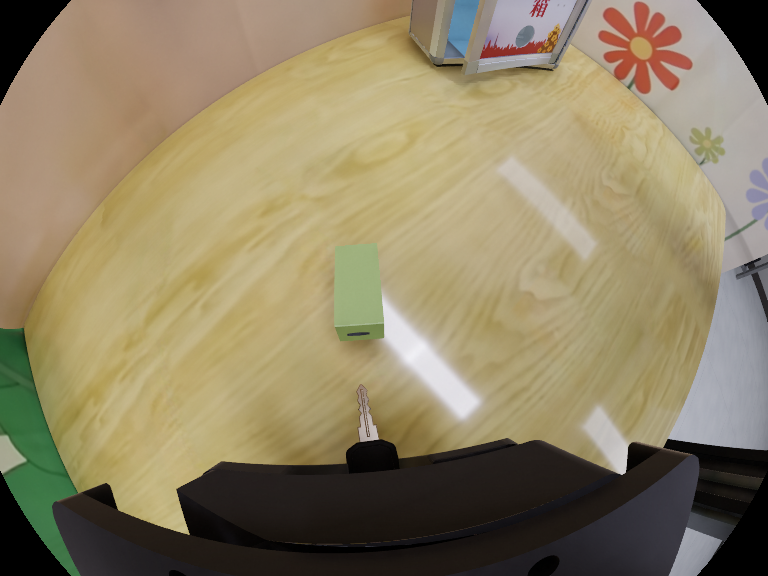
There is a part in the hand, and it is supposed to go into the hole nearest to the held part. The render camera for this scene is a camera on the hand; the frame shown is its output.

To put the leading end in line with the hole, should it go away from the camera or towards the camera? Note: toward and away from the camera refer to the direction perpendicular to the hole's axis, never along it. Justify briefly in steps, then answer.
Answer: Leading end at (360, 384), hole at (358, 334)
Gap along the axis ≈ 22.8 mm
Pushed straight in, it lands at (358, 335)
Its miss has a component of 1.9 px away from the camera
Scale that way ≈ 0.88 px/mm
Offset = 1.9 / 0.88 = 2.2 mm
So: Towards
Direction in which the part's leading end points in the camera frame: [-0.16, -0.85, 0.50]
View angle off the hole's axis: 66°
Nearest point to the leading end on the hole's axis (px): (360, 383)
